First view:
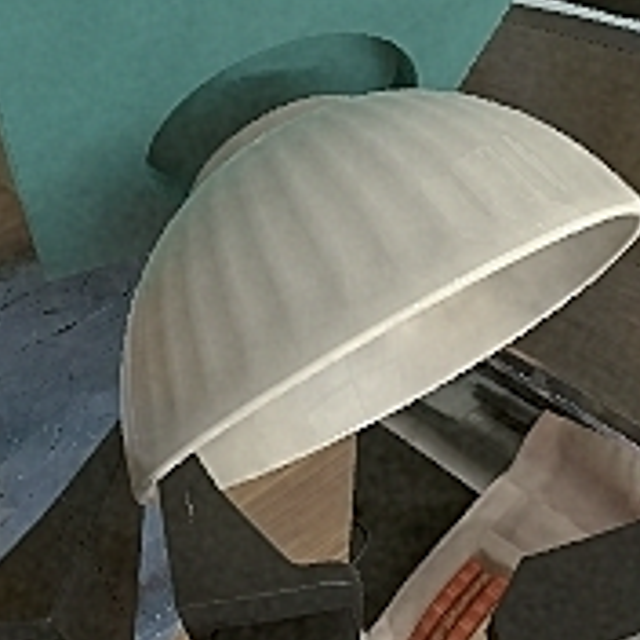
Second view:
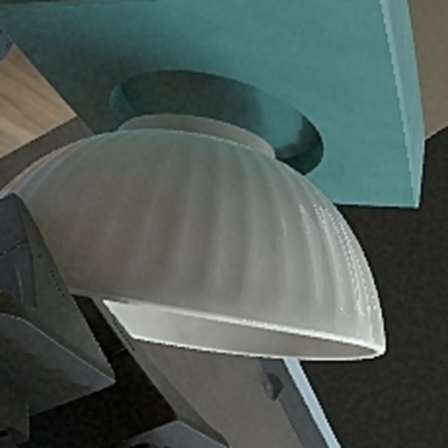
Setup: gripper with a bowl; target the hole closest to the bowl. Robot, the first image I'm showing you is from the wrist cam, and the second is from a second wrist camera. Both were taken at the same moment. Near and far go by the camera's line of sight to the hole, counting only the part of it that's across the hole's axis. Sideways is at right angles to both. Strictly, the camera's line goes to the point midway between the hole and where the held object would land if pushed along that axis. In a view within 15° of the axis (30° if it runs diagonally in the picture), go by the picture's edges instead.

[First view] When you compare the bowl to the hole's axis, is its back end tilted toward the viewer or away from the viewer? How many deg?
1 degree toward
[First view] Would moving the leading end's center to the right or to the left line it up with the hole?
right
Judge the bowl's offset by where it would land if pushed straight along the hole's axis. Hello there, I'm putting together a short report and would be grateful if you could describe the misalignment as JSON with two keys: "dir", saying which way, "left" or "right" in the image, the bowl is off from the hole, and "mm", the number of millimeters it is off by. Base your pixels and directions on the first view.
{"dir": "left", "mm": 4.7}
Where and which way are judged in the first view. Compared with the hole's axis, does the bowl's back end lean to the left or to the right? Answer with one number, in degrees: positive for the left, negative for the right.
-7
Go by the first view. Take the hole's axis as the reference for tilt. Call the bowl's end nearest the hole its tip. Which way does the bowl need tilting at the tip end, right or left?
Right
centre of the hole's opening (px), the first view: (286, 133)
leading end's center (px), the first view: (283, 167)
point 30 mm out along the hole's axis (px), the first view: (329, 228)
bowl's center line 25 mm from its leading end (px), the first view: (328, 242)
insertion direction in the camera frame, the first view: [-0.31, -0.91, 0.27]
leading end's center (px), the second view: (195, 148)
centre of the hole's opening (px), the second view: (214, 134)
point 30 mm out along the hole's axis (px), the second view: (192, 209)
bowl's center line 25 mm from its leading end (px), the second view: (183, 216)
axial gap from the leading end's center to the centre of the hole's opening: 8.2 mm
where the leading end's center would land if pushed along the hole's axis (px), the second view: (201, 129)
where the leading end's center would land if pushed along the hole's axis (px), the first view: (272, 143)
